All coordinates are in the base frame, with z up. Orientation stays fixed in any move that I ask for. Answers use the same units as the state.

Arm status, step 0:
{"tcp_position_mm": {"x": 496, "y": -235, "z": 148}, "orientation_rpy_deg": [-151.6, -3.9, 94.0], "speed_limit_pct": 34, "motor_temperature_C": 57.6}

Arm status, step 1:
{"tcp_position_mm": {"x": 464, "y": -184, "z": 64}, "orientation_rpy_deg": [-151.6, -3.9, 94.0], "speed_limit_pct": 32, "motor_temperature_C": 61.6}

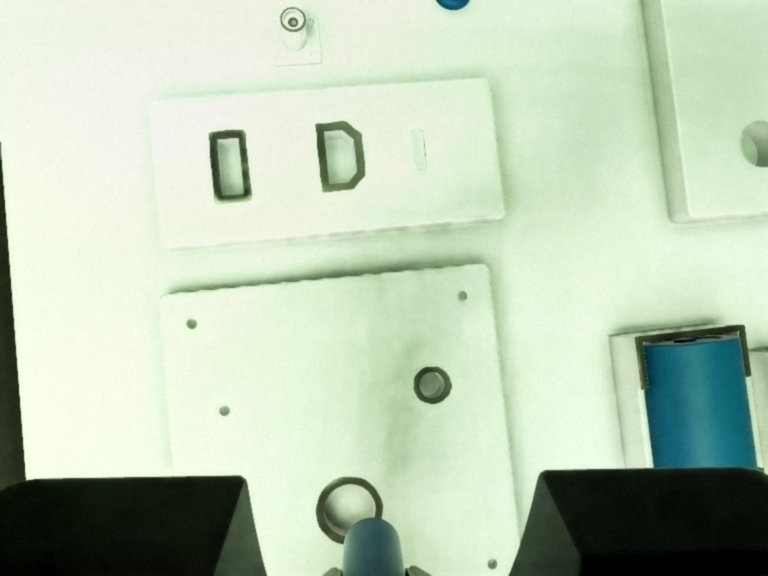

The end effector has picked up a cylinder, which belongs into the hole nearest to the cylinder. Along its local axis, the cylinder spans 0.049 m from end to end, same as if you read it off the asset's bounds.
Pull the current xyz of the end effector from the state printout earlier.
{"x": 464, "y": -184, "z": 64}

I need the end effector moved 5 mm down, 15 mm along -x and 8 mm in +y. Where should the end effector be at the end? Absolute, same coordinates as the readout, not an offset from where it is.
{"x": 449, "y": -176, "z": 59}
